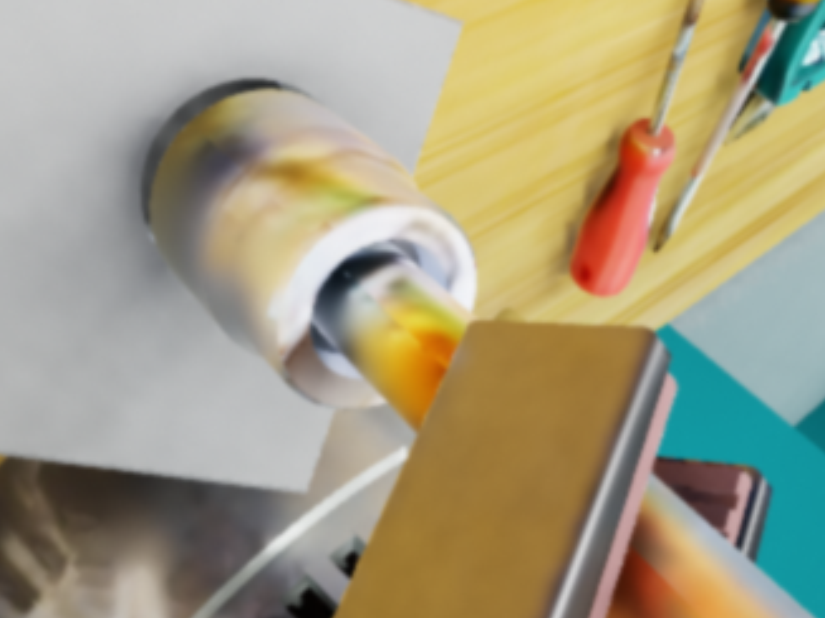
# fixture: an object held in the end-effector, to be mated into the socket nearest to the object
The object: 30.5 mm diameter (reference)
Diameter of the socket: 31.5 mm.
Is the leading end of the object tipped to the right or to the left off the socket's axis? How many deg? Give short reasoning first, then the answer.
Leading end at (256, 196)
50 mm back along its center line: (441, 366)
If it were straight, that would be at (394, 323)
The difference has a component of 49.1 px to the right
At about 8.81 px/mm, that's 49.1 / 8.81 = 5.6 mm
Its tail end leans asin(5.6 / 50) = 6° that way, so its leading end points to the left
So: Left, 6°
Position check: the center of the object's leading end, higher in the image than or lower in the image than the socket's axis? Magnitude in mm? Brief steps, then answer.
Leading end at (256, 196), socket at (252, 189)
Gap along the axis ≈ 8.9 mm
Pushed straight in, it lands at (238, 179)
Its miss has a component of 11.8 px toward the top of the picture
Scale that way ≈ 6.83 px/mm
Offset = 11.8 / 6.83 = 1.7 mm
So: Higher, 1.7 mm
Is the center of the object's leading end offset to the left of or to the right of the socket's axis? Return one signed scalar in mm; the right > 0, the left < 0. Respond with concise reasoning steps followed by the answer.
Leading end at (256, 196), socket at (252, 189)
Gap along the axis ≈ 8.9 mm
Pushed straight in, it lands at (238, 179)
Its miss has a component of 13.3 px to the left
Scale that way ≈ 6.91 px/mm
Offset = 13.3 / 6.91 = 1.9 mm
So: -1.9
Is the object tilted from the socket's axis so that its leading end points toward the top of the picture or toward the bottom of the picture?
Up
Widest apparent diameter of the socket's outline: 221 px
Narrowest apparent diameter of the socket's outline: 209 px
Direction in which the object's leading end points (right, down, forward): [-0.53, -0.47, 0.71]
